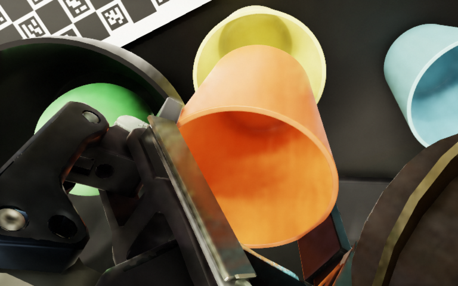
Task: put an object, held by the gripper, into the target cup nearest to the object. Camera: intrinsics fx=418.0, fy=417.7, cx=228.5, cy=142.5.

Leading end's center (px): (258, 91)
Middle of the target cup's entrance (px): (259, 78)
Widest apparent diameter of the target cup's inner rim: 125 px
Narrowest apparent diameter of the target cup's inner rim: 119 px
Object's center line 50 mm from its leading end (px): (249, 143)
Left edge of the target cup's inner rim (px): (197, 86)
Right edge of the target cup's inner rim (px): (322, 68)
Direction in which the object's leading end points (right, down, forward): [0.14, -0.59, 0.80]
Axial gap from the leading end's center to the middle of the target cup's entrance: 10.8 mm
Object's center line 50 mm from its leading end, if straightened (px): (263, 128)
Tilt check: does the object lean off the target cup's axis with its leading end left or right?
Right
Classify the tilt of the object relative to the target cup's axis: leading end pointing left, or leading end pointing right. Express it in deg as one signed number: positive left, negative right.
-9
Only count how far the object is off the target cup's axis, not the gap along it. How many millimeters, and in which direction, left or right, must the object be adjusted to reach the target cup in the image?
1.2 mm, right
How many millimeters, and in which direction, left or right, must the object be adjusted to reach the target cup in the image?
1.2 mm, right
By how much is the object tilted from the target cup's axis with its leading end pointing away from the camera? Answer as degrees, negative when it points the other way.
-8
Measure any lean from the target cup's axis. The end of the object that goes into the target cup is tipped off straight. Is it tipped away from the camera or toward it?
toward
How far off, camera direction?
4.4 mm too far from the camera.
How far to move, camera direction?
4.4 mm toward the camera.
